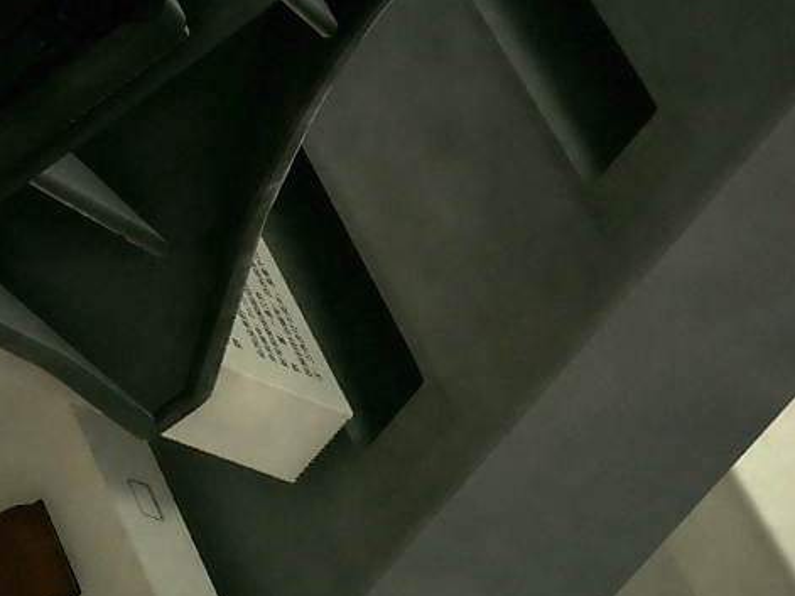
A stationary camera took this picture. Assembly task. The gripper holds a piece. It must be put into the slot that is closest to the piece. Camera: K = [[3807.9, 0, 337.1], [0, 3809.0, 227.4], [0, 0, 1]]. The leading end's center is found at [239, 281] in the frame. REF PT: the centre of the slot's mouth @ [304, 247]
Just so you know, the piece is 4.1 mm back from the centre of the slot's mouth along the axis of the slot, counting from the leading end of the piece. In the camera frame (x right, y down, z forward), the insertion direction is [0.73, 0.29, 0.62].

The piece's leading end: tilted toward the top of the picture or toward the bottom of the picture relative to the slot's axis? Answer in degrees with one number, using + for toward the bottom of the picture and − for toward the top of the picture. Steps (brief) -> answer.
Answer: Leading end at [239, 281]
10 mm back along its center line: [191, 261]
If it were straight, that would be at [189, 262]
The difference has a component of 1.5 px toward the top of the picture
At about 6.58 px/mm, that's 1.5 / 6.58 = 0.2 mm
Its tail end leans asin(0.2 / 10) = 1° that way, so its leading end points toward the bottom of the picture
Answer: 1
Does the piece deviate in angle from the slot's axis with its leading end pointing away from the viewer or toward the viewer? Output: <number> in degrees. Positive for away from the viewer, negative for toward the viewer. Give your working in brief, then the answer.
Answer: Leading end at [239, 281]
10 mm back along its center line: [191, 261]
If it were straight, that would be at [189, 262]
The difference has a component of 0.8 px toward the viewer
At about 3.88 px/mm, that's 0.8 / 3.88 = 0.2 mm
Its tail end leans asin(0.2 / 10) = 1° that way, so its leading end points away from the viewer
Answer: 1
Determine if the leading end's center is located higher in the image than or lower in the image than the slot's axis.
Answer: lower
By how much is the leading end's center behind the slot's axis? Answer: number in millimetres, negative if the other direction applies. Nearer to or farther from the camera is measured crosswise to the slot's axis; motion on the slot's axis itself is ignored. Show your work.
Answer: Leading end at [239, 281], slot at [304, 247]
Gap along the axis ≈ 4.1 mm
Pushed straight in, it lands at [258, 288]
Its miss has a component of 28.3 px away from the viewer
Scale that way ≈ 3.96 px/mm
Offset = 28.3 / 3.96 = 7.1 mm
Answer: 7.1
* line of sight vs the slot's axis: 52 deg
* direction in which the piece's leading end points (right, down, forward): [0.71, 0.30, 0.63]
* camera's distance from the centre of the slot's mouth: 58.3 cm
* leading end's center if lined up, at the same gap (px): [284, 239]
